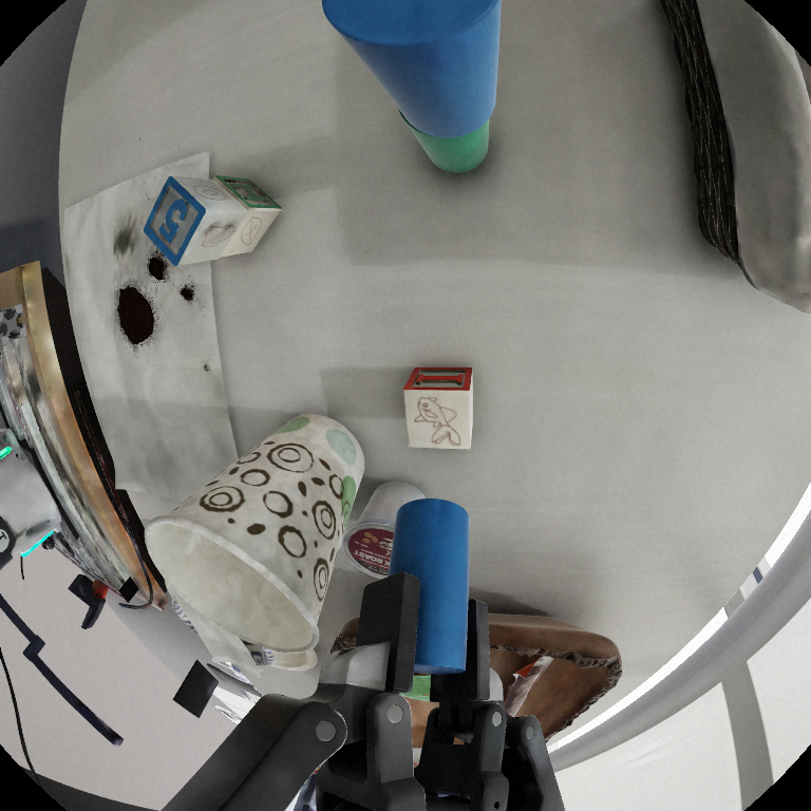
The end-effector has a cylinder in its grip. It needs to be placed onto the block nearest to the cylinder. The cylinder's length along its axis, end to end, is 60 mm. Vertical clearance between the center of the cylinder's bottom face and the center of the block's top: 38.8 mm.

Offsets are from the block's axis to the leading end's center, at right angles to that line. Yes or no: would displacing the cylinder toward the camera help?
Yes
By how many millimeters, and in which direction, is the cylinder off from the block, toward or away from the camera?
21.9 mm away from the camera
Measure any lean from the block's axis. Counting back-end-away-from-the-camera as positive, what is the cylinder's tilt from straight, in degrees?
15 degrees
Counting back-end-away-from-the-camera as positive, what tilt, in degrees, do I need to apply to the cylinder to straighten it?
-15 degrees
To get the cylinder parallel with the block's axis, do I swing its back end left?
yes
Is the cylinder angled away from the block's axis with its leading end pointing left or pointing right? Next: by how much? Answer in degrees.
left, 7 degrees
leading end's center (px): [432, 517]
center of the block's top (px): [437, 420]
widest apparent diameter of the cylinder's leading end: 73 px
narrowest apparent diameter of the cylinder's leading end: 36 px
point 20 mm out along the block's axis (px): [431, 443]
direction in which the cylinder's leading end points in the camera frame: [0.11, -0.67, 0.73]
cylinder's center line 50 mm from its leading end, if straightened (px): [408, 625]
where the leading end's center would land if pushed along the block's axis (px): [444, 462]
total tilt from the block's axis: 17 degrees
